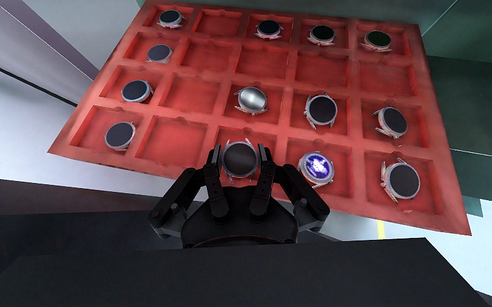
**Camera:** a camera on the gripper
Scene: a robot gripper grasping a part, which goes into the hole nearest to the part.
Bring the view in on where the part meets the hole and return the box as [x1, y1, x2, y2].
[180, 110, 310, 240]
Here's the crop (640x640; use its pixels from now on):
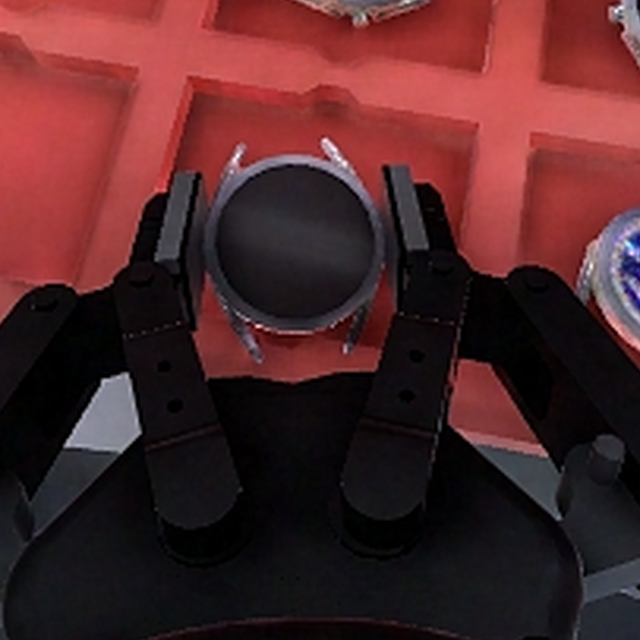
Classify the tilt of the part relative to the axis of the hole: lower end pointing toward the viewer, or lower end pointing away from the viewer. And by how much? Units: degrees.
6° away
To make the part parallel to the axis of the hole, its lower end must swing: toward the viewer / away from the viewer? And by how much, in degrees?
6° toward
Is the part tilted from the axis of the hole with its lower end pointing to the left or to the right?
Left
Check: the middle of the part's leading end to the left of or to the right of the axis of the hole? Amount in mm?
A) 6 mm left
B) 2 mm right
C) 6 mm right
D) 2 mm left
A
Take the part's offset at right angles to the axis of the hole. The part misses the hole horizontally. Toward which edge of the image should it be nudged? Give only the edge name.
right
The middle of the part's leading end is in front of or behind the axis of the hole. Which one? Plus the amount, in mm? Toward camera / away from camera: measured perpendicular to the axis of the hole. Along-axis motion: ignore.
16 mm in front
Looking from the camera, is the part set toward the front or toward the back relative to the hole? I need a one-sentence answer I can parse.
It is set toward the front.
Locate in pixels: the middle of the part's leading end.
(293, 248)
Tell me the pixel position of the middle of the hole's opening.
(307, 208)
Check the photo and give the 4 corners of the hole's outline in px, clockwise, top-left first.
(190, 61), (482, 109), (444, 377), (117, 314)
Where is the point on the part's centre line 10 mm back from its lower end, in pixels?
(295, 240)
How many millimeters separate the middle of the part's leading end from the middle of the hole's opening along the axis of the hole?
Can't tell exactly from this far: probably 0 to 23 mm. A closer look would help.
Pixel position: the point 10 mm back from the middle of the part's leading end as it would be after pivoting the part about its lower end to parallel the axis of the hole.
(290, 236)
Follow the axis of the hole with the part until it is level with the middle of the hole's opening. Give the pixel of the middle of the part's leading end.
(296, 263)
